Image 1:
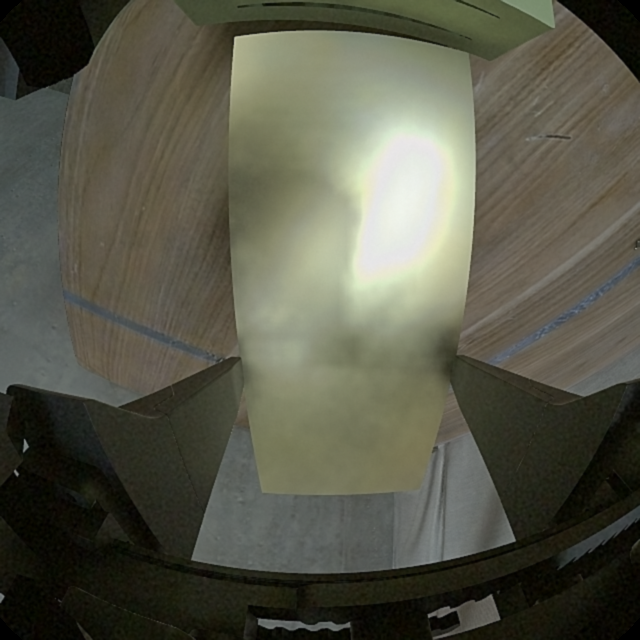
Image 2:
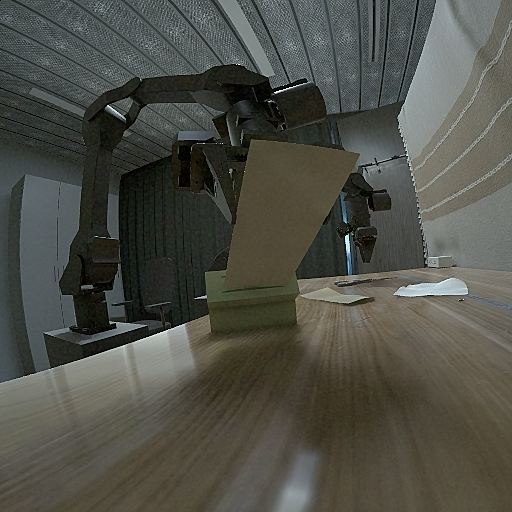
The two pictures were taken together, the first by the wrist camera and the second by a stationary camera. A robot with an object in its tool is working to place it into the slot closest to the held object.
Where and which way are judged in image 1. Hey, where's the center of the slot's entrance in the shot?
(359, 9)
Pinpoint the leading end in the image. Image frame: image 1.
(356, 32)
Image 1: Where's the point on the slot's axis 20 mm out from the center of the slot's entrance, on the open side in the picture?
(354, 54)
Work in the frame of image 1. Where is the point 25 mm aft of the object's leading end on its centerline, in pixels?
(358, 92)
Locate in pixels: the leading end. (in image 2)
(256, 285)
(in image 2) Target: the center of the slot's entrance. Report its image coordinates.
(255, 288)
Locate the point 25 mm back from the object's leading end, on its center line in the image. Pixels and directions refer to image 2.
(260, 275)
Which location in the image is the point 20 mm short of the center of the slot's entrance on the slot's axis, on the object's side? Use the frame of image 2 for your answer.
(257, 282)
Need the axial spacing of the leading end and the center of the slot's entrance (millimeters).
10
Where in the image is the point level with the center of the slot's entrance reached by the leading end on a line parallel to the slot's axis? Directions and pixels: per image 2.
(255, 288)
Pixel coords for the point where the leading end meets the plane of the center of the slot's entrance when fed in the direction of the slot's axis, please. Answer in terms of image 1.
(358, 10)
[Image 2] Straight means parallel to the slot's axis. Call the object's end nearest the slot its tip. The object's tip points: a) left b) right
a
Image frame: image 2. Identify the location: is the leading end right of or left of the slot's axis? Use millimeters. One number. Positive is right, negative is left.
0
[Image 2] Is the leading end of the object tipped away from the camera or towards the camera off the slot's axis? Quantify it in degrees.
7° towards
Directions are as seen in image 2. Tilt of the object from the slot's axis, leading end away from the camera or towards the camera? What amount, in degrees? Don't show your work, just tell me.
7° towards
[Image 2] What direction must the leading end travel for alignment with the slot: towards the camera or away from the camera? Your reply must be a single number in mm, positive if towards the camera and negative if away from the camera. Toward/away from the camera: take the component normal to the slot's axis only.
-1
